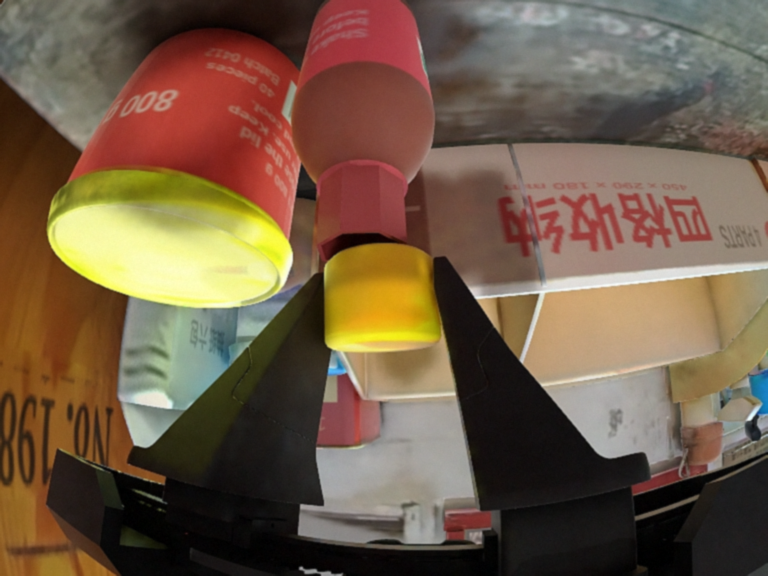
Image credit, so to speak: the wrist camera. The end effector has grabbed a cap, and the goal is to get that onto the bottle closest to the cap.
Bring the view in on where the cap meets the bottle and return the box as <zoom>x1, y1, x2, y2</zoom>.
<zoom>240, 170, 490, 420</zoom>
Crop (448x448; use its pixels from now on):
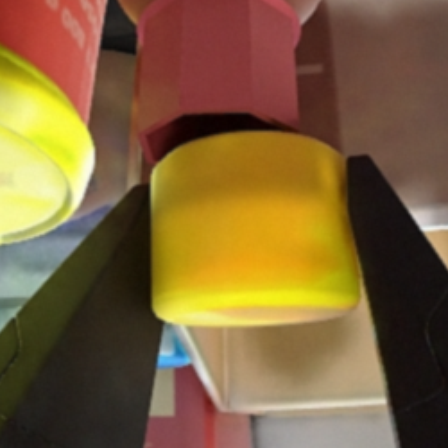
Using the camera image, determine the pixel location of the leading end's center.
(250, 165)
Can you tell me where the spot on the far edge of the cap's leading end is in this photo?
(248, 194)
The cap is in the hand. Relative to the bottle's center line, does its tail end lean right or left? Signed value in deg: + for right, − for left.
1
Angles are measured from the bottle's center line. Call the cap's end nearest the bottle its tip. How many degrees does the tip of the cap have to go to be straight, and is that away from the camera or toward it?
3°, away from the camera
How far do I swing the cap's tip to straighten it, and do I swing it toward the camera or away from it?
3°, away from the camera
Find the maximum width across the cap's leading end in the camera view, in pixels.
189 px
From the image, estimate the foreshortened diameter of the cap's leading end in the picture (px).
68 px
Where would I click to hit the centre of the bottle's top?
(218, 146)
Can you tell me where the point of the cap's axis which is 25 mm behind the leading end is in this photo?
(256, 309)
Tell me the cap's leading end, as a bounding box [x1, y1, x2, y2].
[155, 126, 344, 194]
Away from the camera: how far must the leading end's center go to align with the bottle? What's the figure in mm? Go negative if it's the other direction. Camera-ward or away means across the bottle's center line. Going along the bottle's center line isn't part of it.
-3
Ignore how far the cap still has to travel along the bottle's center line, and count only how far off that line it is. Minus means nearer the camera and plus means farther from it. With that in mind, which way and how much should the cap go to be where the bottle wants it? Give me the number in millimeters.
-3 mm
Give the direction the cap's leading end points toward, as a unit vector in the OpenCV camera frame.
[-0.05, -0.96, 0.28]
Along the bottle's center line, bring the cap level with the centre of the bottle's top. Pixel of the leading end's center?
(250, 152)
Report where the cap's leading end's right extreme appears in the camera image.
(344, 162)
